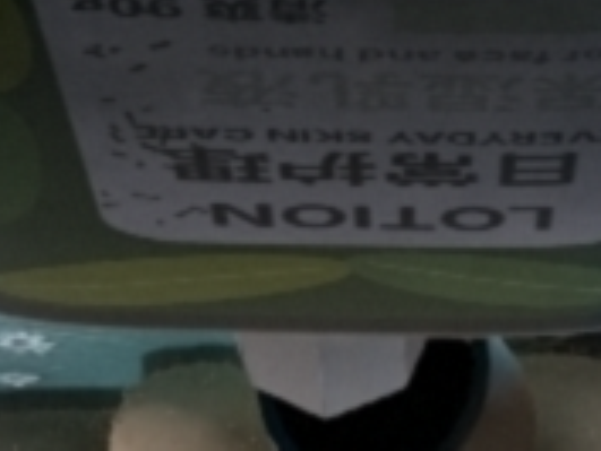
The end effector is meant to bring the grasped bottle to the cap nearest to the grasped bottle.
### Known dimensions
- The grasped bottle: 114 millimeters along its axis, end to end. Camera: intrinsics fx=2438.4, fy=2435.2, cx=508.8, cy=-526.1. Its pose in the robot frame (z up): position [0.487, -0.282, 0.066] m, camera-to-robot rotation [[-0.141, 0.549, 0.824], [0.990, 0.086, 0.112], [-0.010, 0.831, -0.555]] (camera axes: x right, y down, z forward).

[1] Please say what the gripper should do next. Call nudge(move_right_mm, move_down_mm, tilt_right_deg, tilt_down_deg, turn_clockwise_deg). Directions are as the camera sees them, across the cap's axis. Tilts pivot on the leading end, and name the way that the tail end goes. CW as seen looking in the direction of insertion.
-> nudge(-3.0, -2.1, -12, 2, 0)
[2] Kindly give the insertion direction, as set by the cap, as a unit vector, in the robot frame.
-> [0.95, 0.31, 0.00]
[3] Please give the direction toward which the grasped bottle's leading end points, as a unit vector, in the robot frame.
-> [0.99, 0.11, 0.03]
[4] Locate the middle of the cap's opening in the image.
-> (372, 368)
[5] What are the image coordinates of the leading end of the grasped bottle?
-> (332, 307)
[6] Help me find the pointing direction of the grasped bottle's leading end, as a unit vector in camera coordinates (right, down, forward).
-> [-0.03, 0.58, 0.81]
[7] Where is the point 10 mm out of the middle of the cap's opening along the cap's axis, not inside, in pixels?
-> (346, 339)
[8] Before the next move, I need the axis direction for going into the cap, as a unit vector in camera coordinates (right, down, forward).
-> [0.17, 0.55, 0.82]
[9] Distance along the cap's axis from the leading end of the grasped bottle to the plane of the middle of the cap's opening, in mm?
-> 27.3 mm
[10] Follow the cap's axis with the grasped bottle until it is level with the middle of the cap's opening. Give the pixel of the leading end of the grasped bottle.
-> (405, 391)
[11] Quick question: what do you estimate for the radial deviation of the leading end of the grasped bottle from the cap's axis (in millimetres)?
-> 3.7 mm
